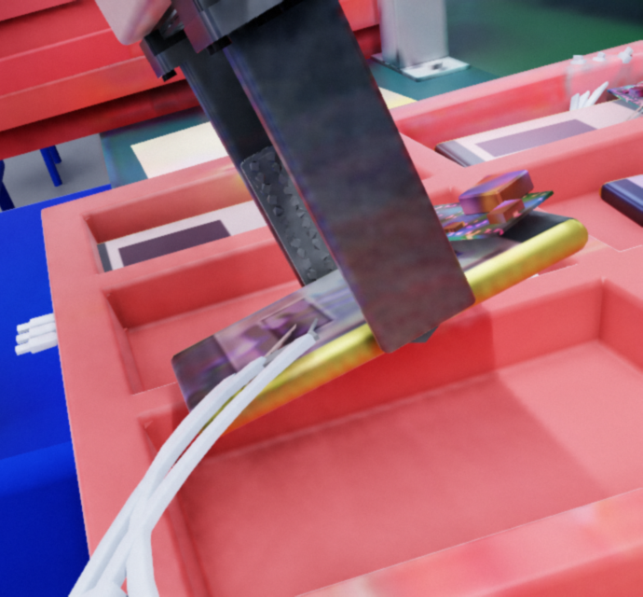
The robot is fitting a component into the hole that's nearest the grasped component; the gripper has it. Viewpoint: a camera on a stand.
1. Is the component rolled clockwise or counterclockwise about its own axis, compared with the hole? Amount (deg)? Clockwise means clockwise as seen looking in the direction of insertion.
0 deg
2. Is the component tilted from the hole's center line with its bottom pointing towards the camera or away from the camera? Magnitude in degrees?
towards, 9 deg
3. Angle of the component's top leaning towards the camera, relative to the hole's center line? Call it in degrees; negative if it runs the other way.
-9
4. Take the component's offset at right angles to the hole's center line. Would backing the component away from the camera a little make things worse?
Yes
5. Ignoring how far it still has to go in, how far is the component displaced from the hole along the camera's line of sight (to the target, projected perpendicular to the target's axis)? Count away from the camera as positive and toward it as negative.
+12.6 mm
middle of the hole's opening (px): x=441, y=419
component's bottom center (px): x=362, y=323
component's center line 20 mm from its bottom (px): x=335, y=263
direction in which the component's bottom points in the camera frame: [0.45, 0.86, 0.23]
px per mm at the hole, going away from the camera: 2.2
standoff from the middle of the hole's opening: 26.8 mm
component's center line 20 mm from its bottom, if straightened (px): x=354, y=263
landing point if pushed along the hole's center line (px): x=371, y=397
